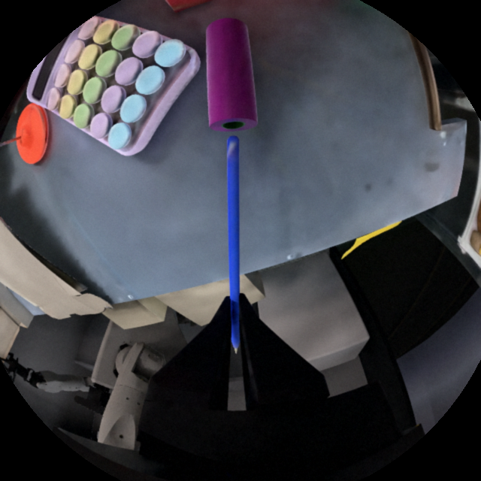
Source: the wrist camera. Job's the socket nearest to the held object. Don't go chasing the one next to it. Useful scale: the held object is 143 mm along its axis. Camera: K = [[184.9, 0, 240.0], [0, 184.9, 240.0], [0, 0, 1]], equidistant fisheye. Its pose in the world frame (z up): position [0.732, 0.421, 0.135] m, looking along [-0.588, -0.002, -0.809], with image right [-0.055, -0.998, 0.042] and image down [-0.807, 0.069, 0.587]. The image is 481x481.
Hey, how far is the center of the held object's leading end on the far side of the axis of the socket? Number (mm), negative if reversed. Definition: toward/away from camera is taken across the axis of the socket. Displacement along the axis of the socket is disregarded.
+10

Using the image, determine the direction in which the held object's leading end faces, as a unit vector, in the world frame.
[0.95, -0.06, -0.31]

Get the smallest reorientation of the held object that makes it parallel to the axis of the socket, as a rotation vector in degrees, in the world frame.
[1, -1, 3]

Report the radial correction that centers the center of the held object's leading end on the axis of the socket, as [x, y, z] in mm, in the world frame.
[2.9, -0.4, 9.4]

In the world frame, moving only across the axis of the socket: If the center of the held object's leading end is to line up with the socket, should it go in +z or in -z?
+z

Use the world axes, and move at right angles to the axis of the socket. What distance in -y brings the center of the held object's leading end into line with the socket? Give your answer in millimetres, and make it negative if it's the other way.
0

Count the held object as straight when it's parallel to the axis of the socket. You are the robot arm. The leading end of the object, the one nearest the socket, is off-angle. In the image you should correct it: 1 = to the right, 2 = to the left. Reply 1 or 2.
2

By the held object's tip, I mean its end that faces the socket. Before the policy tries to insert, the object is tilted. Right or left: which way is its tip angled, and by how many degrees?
Right, 4 degrees
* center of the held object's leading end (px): (233, 136)
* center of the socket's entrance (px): (233, 125)
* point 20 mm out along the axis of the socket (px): (236, 169)
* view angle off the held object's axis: 76°
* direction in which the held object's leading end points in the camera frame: [0.00, -0.95, -0.31]
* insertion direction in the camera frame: [-0.06, -0.94, -0.33]
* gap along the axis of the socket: 3 mm
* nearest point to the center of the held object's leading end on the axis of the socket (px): (233, 131)
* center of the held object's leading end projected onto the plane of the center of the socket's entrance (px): (232, 131)
